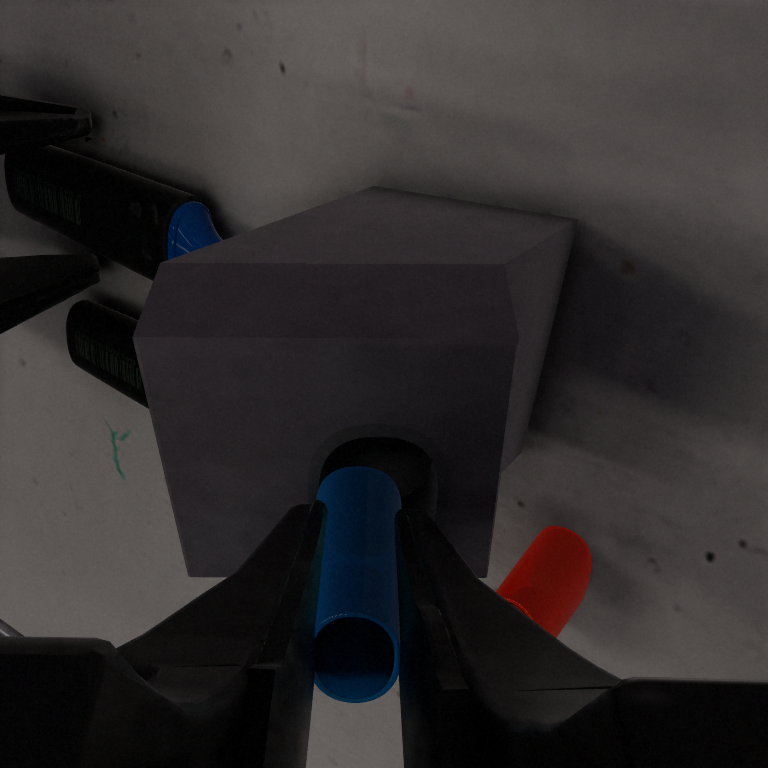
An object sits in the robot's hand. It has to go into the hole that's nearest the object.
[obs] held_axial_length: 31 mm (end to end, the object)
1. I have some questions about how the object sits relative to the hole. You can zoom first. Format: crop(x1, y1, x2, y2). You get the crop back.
crop(180, 310, 530, 660)
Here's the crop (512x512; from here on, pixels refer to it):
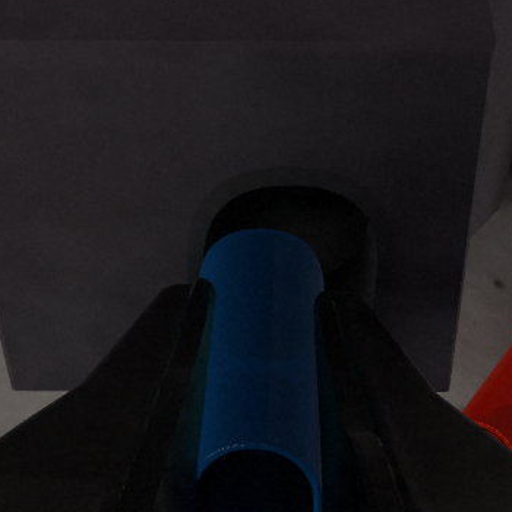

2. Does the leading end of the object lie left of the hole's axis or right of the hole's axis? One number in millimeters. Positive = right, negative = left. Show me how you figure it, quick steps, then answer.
Leading end at (261, 301), hole at (289, 278)
Gap along the axis ≈ 0.6 mm
Pushed straight in, it lands at (261, 298)
Its miss has a component of 27.9 px left
Scale that way ≈ 7.77 px/mm
Offset = 27.9 / 7.77 = 3.6 mm
=> -3.6

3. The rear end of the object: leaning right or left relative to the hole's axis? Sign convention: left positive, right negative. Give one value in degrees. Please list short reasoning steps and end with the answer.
Leading end at (261, 301)
20 mm back along its center line: (257, 431)
If it were straight, that would be at (257, 432)
The difference has a component of 0.8 px left
At about 8.55 px/mm, that's 0.8 / 8.55 = 0.1 mm
Its rear end leans asin(0.1 / 20) = 0° that way
=> 0

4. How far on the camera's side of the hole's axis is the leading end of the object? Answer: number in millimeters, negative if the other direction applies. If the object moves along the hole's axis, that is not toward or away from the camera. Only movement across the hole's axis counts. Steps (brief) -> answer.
Leading end at (261, 301), hole at (289, 278)
Gap along the axis ≈ 0.6 mm
Pushed straight in, it lands at (261, 298)
Its miss has a component of 20.1 px away from the camera
Scale that way ≈ 5.2 px/mm
Offset = 20.1 / 5.2 = 3.9 mm
=> -3.9

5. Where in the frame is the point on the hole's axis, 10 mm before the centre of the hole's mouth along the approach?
(289, 340)

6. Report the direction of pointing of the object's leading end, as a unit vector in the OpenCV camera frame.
[0.00, -0.64, 0.77]
